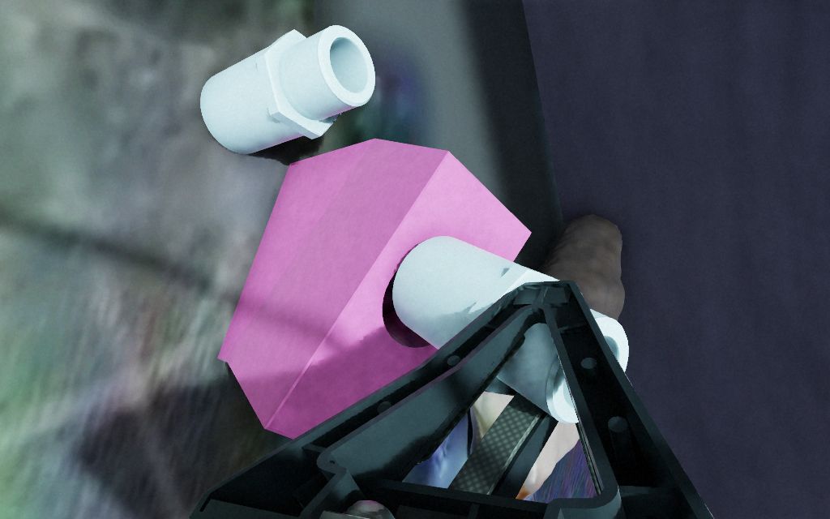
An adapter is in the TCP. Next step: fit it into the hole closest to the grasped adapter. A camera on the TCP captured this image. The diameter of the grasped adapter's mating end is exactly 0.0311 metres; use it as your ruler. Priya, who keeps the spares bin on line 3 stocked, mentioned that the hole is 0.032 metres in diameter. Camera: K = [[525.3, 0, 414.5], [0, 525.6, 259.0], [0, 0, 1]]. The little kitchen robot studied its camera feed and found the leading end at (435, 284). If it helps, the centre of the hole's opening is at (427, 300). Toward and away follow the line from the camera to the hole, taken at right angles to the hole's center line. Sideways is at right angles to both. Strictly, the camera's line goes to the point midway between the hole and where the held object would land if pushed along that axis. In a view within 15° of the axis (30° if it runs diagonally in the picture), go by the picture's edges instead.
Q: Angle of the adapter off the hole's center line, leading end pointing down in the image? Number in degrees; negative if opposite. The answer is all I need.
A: -1
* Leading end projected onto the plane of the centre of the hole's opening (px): (431, 282)
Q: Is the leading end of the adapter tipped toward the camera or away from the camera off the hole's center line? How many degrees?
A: 0°
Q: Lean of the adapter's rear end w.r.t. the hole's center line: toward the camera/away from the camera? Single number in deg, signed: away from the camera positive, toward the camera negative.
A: 0
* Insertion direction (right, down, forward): [-0.52, -0.27, 0.81]
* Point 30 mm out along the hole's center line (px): (487, 336)
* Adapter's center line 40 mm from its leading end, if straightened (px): (525, 333)
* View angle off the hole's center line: 39°
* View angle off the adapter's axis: 40°
